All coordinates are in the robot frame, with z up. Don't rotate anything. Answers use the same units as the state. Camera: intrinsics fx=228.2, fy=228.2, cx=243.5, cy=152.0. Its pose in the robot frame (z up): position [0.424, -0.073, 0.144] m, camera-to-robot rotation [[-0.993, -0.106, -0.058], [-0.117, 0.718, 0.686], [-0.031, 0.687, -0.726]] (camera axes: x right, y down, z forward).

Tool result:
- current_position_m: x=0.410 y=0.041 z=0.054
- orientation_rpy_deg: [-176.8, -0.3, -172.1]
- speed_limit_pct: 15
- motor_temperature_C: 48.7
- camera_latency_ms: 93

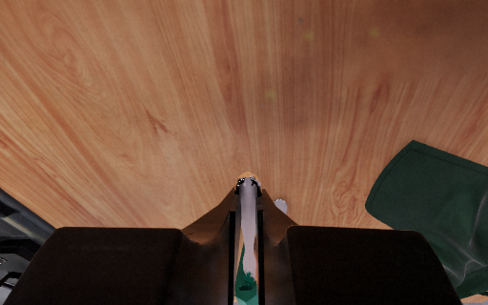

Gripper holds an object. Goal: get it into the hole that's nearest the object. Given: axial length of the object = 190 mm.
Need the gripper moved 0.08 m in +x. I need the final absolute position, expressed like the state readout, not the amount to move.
x=0.490 y=0.041 z=0.054
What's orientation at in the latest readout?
[-176.8, -0.3, -172.1]
